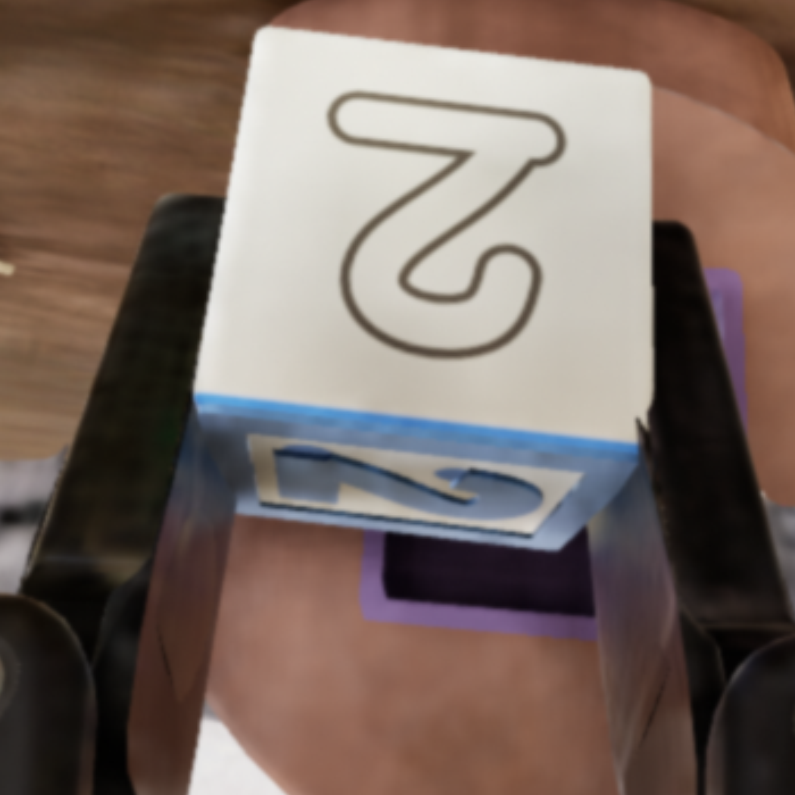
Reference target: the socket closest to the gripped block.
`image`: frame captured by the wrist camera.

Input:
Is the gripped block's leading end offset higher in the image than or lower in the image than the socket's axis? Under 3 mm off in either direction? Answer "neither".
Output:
Higher
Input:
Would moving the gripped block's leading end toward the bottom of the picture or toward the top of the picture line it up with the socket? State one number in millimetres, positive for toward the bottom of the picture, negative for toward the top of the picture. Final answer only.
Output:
5.5
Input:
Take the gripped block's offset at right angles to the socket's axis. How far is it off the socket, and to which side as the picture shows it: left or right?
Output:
14.6 mm to the left
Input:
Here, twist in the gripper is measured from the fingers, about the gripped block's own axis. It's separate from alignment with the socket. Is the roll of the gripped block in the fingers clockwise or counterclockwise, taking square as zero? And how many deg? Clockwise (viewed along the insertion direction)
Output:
Clockwise, 2.3 degrees
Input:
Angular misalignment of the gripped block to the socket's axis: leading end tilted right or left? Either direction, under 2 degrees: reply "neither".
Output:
Left
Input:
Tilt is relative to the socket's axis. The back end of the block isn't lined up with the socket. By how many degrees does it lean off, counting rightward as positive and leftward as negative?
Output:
+2.4°
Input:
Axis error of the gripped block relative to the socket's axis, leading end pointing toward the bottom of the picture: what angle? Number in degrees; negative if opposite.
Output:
5.2
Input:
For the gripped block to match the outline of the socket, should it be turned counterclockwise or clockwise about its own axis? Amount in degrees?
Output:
Counterclockwise, 1.5 degrees
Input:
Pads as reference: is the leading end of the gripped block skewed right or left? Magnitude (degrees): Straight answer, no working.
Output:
Left, 3.4 degrees
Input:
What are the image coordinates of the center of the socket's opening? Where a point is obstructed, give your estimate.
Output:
(559, 435)
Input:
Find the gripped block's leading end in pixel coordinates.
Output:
(407, 370)
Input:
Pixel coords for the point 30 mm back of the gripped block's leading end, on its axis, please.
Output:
(440, 218)
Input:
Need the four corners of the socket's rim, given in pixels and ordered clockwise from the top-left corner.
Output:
(403, 261), (722, 284), (733, 628), (380, 602)
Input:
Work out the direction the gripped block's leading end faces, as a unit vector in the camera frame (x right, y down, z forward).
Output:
[-0.06, 0.42, 0.91]
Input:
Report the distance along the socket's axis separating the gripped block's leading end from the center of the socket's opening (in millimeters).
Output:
2.8 mm
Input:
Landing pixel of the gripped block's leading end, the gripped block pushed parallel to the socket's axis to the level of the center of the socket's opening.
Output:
(406, 378)
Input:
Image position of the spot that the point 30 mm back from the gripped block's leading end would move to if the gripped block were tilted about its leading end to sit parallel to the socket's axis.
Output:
(422, 254)
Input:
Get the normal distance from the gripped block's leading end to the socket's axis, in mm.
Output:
15.6 mm
